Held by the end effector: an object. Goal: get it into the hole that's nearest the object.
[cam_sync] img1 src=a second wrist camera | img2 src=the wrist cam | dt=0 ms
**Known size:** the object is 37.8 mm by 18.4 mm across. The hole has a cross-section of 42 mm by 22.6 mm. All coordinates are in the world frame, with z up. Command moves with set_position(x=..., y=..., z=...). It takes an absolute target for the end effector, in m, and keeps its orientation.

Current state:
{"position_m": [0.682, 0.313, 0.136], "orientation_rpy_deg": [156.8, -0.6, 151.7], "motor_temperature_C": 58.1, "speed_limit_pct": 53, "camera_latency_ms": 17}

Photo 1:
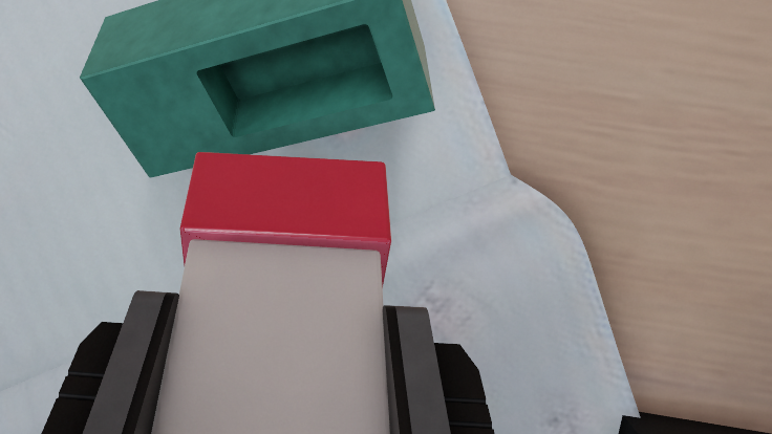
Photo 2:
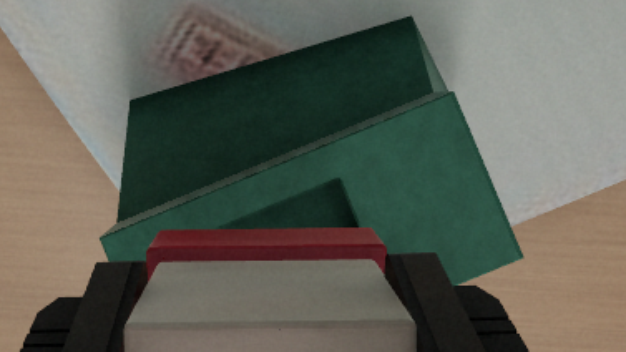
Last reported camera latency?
17 ms
